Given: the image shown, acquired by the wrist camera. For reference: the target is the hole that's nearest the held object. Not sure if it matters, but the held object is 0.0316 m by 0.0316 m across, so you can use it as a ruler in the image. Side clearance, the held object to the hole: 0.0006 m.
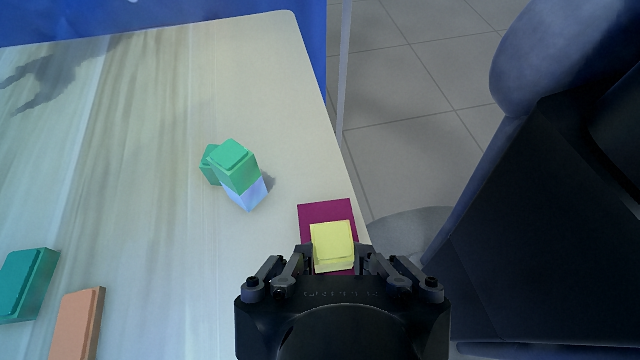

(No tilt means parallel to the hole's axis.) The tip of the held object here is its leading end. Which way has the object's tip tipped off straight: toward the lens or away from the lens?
Away from the lens, by 5°.
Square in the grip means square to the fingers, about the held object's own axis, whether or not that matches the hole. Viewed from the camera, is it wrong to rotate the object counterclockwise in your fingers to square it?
Yes
